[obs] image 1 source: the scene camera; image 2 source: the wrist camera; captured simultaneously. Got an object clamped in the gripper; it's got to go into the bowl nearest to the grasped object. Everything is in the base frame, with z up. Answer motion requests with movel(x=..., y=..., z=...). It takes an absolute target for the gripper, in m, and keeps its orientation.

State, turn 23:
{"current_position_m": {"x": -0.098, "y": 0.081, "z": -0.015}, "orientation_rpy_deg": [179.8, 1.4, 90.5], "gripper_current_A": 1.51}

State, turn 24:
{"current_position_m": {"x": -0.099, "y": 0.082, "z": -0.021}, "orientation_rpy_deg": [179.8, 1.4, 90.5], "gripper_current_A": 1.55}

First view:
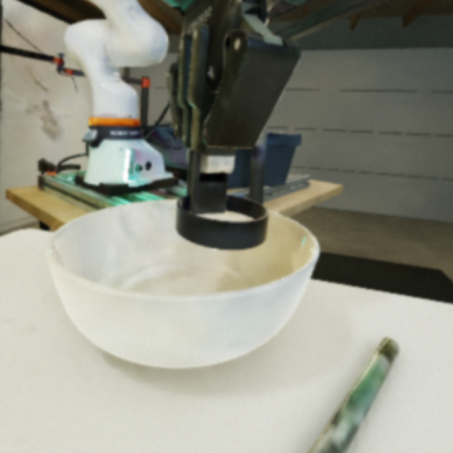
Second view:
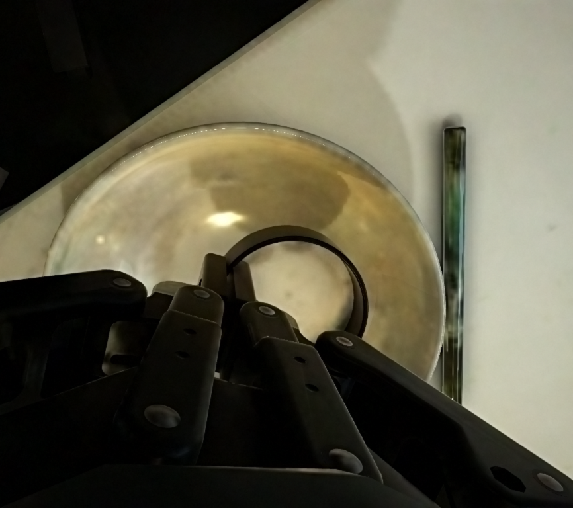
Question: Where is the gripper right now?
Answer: {"x": -0.099, "y": 0.082, "z": -0.021}
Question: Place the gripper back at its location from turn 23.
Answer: movel(x=-0.098, y=0.081, z=-0.015)
